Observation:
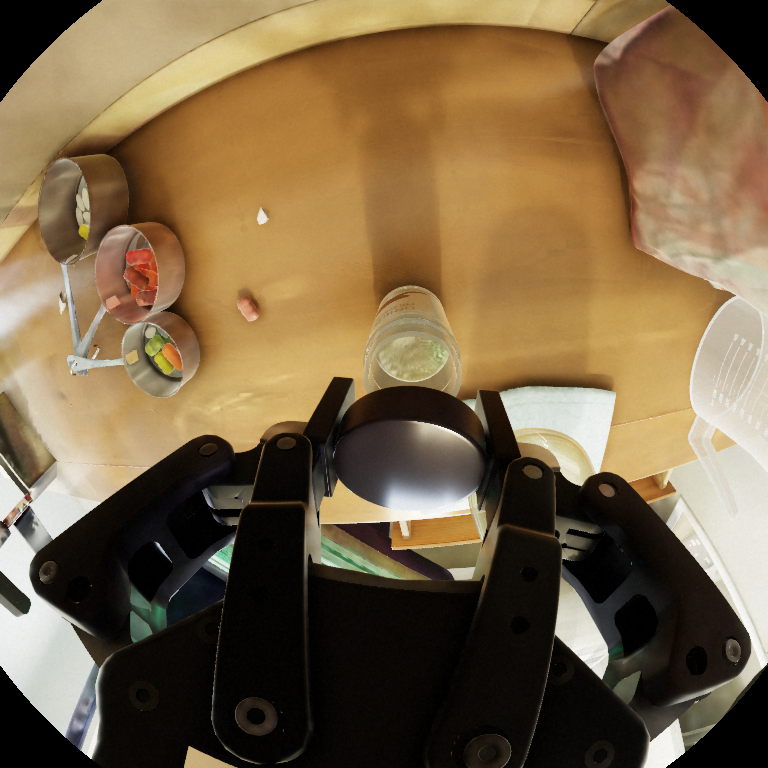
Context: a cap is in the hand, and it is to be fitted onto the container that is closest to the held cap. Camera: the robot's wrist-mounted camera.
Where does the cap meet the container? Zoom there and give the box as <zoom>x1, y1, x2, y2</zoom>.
<zoom>240, 240, 510, 510</zoom>
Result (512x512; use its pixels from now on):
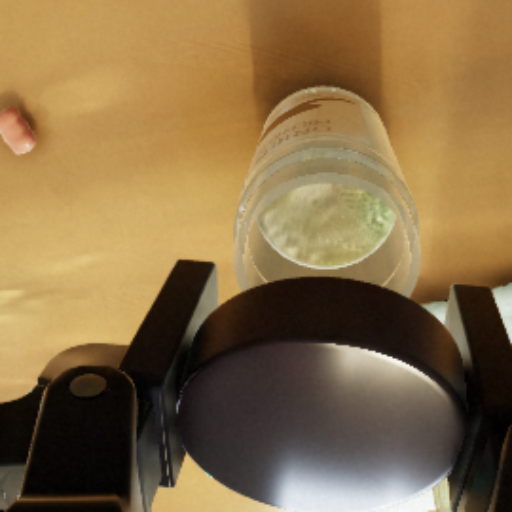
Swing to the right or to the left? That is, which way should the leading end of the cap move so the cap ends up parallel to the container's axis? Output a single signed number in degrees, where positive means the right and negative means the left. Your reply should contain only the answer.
-4.0
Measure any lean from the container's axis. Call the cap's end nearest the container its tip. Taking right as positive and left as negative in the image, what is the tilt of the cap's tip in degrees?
4.0°
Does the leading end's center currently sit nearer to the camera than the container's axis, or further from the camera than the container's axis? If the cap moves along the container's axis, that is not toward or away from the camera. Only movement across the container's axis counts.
further
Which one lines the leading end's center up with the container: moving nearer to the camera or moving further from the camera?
nearer
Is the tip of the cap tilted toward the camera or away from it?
toward
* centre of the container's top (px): (327, 262)
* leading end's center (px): (325, 382)
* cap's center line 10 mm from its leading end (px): (320, 432)
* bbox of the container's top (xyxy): [233, 172, 421, 341]
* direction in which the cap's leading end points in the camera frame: [0.13, -0.62, 0.77]
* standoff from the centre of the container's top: 34.2 mm
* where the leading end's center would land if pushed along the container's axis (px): (324, 281)
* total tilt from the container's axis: 11.9 degrees
